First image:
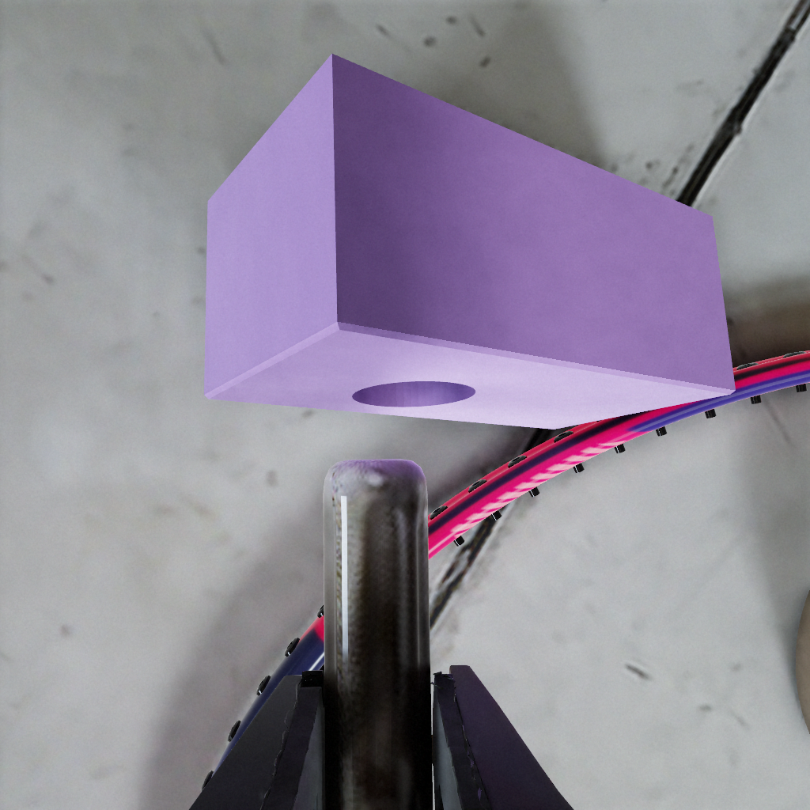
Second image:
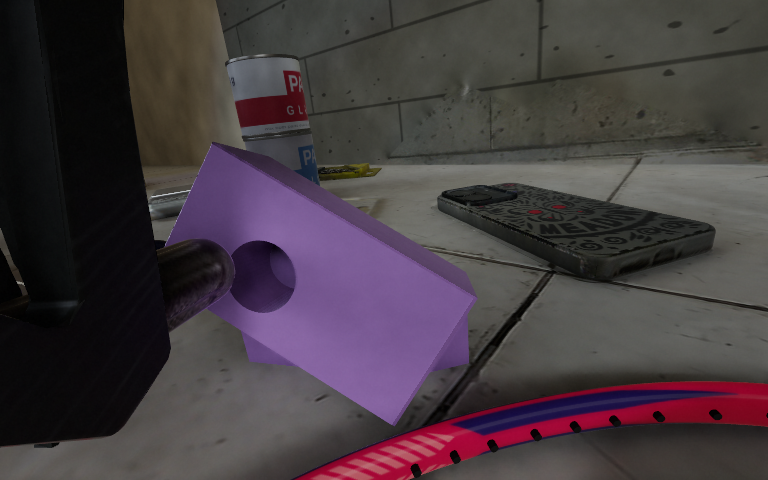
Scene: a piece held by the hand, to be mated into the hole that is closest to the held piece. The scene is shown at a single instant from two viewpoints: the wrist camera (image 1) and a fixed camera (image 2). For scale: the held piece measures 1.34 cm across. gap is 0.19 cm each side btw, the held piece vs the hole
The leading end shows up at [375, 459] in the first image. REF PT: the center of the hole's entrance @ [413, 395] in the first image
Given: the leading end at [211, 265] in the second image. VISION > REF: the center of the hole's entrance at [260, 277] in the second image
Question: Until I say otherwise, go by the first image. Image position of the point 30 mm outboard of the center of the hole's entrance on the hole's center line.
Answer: [423, 620]
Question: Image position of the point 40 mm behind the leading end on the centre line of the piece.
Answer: [379, 780]
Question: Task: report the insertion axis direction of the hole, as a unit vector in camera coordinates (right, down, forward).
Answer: [-0.04, -0.98, 0.19]
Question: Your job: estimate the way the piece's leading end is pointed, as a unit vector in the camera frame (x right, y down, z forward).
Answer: [-0.02, -1.00, 0.07]
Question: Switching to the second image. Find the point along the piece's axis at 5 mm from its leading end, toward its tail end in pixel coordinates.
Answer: [195, 273]
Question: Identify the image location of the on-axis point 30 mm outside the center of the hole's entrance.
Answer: [163, 320]
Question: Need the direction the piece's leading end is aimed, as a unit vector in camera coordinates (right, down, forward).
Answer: [0.14, -0.23, 0.96]
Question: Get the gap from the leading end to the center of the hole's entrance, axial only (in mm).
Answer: 9.3 mm
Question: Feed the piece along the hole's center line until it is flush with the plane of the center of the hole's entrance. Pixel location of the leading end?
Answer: [235, 258]
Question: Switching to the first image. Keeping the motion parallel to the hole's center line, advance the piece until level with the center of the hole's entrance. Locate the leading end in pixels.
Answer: [372, 389]
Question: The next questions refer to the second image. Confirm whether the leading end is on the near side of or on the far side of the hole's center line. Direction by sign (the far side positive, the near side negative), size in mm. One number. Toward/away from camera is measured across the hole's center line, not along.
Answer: 4.1
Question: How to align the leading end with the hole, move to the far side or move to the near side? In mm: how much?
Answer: near side, 4.1 mm
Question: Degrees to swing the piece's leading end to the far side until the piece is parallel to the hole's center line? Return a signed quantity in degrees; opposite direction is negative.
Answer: 3
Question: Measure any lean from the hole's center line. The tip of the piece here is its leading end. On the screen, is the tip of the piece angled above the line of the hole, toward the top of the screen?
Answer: Yes
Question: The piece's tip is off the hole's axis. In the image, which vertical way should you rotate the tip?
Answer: Down
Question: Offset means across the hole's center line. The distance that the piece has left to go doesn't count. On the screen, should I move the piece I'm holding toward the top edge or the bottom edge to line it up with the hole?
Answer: bottom
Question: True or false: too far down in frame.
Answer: False
